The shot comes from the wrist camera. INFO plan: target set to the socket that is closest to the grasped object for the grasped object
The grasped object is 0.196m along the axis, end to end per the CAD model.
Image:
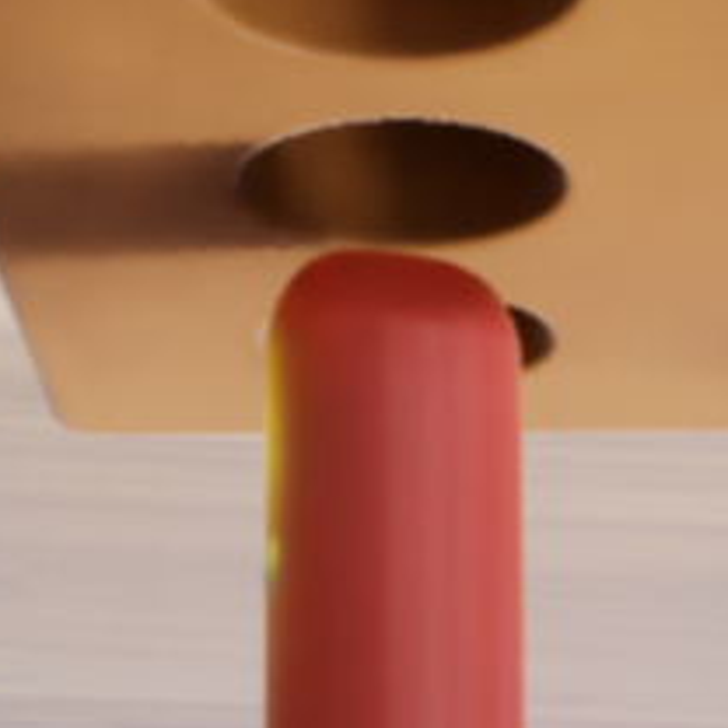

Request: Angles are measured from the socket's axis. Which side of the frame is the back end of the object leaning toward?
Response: Left

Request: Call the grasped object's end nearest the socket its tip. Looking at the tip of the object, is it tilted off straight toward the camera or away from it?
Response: Toward

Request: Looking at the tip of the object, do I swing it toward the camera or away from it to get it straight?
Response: Away

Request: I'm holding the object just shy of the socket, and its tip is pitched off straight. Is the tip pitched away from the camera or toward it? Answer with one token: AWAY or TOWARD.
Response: TOWARD
